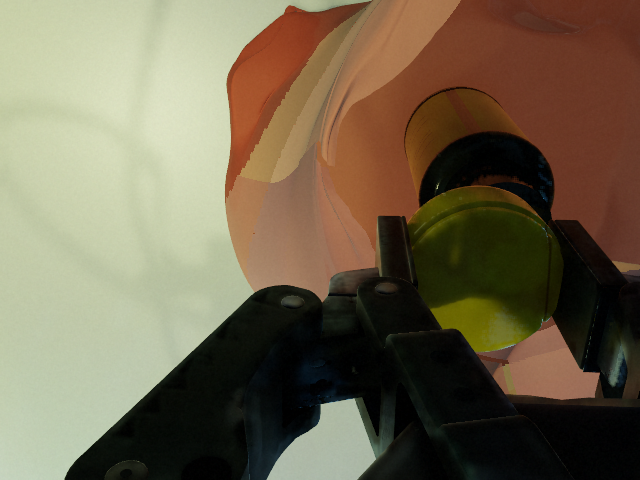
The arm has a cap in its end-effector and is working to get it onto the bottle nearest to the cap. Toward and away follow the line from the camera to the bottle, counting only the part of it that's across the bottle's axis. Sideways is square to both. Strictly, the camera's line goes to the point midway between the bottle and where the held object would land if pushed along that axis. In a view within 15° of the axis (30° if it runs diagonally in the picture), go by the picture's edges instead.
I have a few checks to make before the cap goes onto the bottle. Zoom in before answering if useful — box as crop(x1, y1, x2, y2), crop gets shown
crop(300, 0, 630, 330)
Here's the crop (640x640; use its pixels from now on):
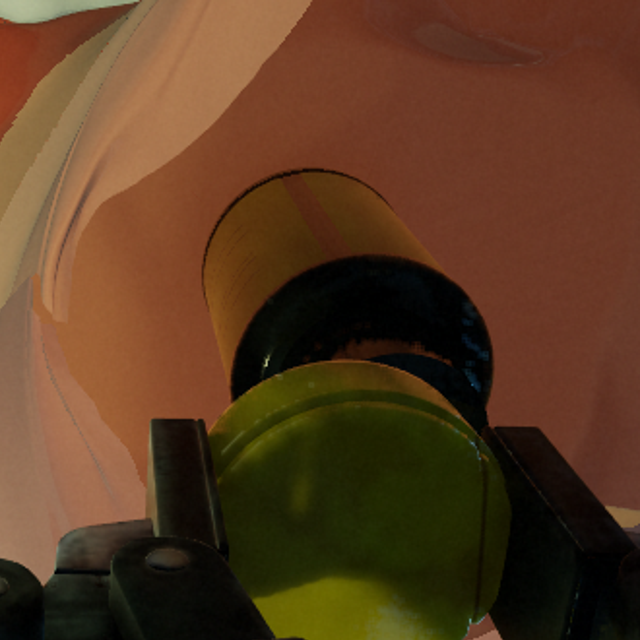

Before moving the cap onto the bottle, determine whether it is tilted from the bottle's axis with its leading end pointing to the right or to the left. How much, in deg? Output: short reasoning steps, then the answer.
Leading end at (332, 496)
10 mm back along its center line: (346, 530)
If it were straight, that would be at (345, 532)
The difference has a component of 1.3 px to the right
At about 7.89 px/mm, that's 1.3 / 7.89 = 0.2 mm
Its tail end leans asin(0.2 / 10) = 1° that way, so its leading end points to the left
Final answer: 1° left

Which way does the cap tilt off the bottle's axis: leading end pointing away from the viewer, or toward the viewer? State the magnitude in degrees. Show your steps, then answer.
If it were straight, the cap would be seen about 29° from end-on
It's seen about 28° from end-on
Its tail end leans 29 - 28 = 1° toward the viewer, so its leading end points away from the viewer
Final answer: 1° away

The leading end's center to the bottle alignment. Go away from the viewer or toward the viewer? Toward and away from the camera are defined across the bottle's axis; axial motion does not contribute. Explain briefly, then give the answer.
Leading end at (332, 496), bottle at (392, 442)
Gap along the axis ≈ 43.8 mm
Pushed straight on, it lands at (288, 378)
Its miss has a component of 99.2 px toward the viewer
Scale that way ≈ 5.32 px/mm
Offset = 99.2 / 5.32 = 18.6 mm
Final answer: Away

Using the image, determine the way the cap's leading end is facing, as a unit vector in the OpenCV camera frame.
[0.03, -0.42, 0.91]

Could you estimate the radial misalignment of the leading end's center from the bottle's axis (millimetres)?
21.9
